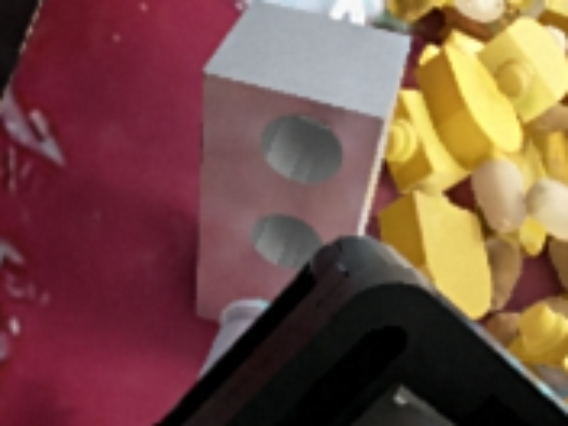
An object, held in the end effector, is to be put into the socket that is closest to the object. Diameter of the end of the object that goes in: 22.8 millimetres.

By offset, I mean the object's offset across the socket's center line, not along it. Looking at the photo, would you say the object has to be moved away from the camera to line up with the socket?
Yes
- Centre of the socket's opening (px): (287, 242)
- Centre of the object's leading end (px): (264, 325)
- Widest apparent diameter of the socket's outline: 76 px
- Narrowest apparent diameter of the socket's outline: 50 px
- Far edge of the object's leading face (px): (255, 346)
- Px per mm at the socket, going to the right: 3.2
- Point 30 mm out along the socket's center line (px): (257, 314)
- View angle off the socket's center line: 48°
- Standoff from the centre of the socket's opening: 37.1 mm
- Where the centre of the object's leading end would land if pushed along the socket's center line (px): (300, 233)
